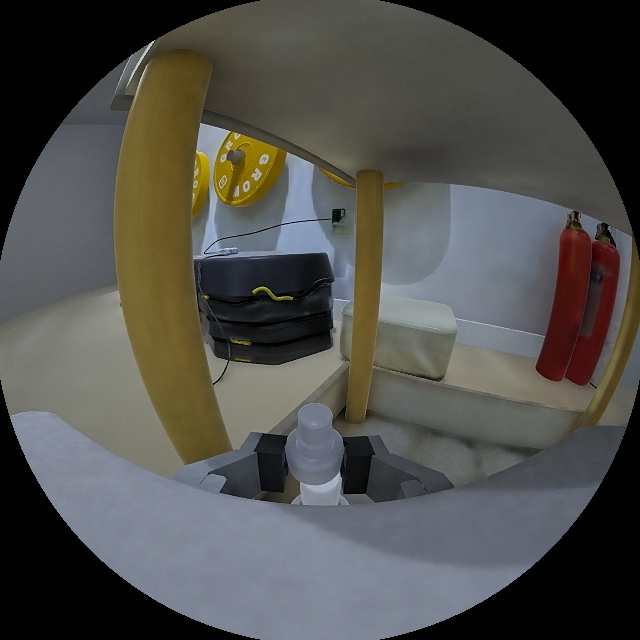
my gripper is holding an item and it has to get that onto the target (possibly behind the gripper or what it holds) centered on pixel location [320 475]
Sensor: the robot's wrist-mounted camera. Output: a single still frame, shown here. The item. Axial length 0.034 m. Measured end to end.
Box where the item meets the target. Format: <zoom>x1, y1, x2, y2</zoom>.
<zoom>220, 360, 400, 540</zoom>
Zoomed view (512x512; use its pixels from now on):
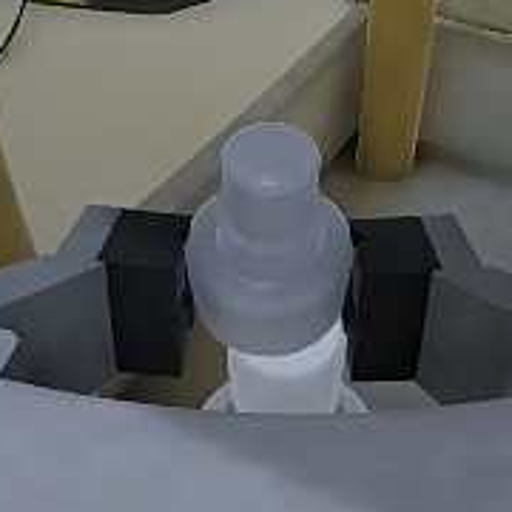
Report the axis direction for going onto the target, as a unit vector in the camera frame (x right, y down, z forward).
[-0.01, 0.94, 0.33]
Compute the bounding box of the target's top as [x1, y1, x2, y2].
[230, 286, 343, 376]
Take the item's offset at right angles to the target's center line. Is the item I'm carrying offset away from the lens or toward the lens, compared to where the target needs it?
It's offset away from the lens.
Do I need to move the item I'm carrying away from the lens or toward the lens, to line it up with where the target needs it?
I need to move it toward the lens.
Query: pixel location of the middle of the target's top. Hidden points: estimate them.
x=286, y=329
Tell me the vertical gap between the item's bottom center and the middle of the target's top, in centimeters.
0.38 cm
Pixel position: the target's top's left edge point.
x=229, y=328
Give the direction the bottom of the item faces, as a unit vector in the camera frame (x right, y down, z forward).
[-0.02, 0.89, 0.46]
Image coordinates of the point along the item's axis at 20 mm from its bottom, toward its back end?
x=269, y=221
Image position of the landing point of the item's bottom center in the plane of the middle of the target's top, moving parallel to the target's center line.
x=269, y=303
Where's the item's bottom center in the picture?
x=268, y=290
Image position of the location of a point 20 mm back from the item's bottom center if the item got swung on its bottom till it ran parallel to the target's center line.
x=267, y=203
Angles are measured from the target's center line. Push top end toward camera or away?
away
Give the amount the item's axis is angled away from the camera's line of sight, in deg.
26.0°
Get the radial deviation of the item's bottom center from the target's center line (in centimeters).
0.54 cm
